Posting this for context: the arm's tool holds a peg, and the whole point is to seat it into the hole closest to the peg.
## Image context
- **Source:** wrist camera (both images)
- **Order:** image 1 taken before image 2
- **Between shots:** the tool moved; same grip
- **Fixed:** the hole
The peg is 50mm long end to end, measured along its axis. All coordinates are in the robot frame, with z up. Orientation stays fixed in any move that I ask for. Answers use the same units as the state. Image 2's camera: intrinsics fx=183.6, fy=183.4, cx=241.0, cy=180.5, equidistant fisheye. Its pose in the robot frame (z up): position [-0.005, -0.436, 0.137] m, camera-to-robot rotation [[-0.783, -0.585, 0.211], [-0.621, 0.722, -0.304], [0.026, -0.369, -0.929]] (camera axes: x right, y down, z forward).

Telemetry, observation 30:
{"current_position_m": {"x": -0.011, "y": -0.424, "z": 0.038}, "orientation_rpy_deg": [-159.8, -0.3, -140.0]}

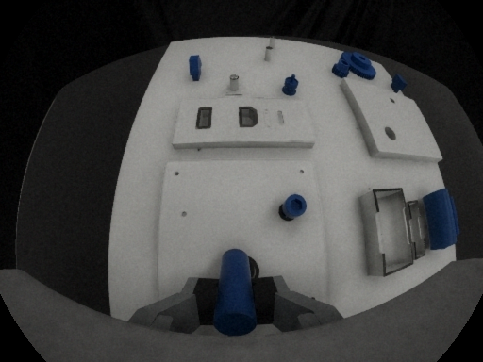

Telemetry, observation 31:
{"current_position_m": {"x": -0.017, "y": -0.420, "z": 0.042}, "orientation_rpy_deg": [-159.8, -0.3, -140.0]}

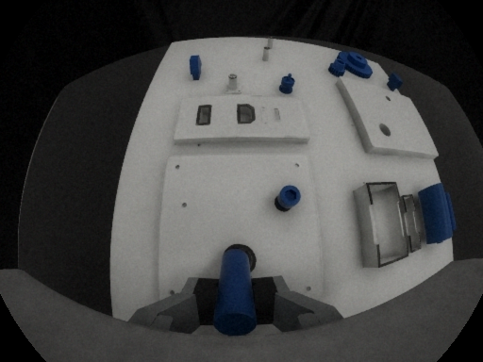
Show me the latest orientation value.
[-159.8, -0.3, -140.0]
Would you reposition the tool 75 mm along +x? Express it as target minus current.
{"x": 0.075, "y": 0.000, "z": 0.000}
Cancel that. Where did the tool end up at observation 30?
{"x": -0.011, "y": -0.424, "z": 0.038}
